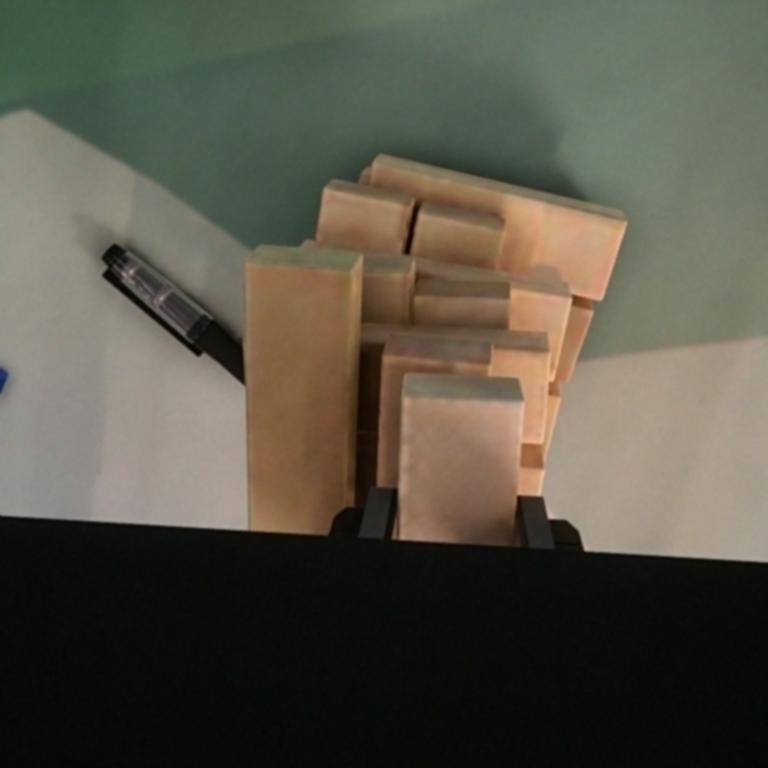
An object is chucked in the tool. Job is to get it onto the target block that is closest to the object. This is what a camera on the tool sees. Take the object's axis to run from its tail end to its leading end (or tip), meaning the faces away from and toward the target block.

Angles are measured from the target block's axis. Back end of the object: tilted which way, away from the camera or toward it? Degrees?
Toward the camera, 4°
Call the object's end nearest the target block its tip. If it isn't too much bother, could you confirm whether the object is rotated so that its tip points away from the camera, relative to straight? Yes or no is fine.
Yes
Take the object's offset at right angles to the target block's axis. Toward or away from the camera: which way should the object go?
Away from the camera
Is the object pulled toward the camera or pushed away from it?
pulled
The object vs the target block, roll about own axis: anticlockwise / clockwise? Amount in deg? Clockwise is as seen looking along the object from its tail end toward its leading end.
Anticlockwise, 1 deg
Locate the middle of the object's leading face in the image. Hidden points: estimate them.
(453, 529)
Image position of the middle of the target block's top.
(427, 504)
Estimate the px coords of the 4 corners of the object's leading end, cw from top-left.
(404, 371), (520, 376), (496, 670), (394, 664)
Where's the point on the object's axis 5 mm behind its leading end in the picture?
(453, 540)
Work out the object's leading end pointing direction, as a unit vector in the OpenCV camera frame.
[0.07, -0.33, 0.94]
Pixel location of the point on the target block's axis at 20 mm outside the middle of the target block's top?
(419, 550)
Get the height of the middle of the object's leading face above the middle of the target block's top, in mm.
10.3 mm
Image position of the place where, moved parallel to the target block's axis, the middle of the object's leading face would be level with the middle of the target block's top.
(456, 506)
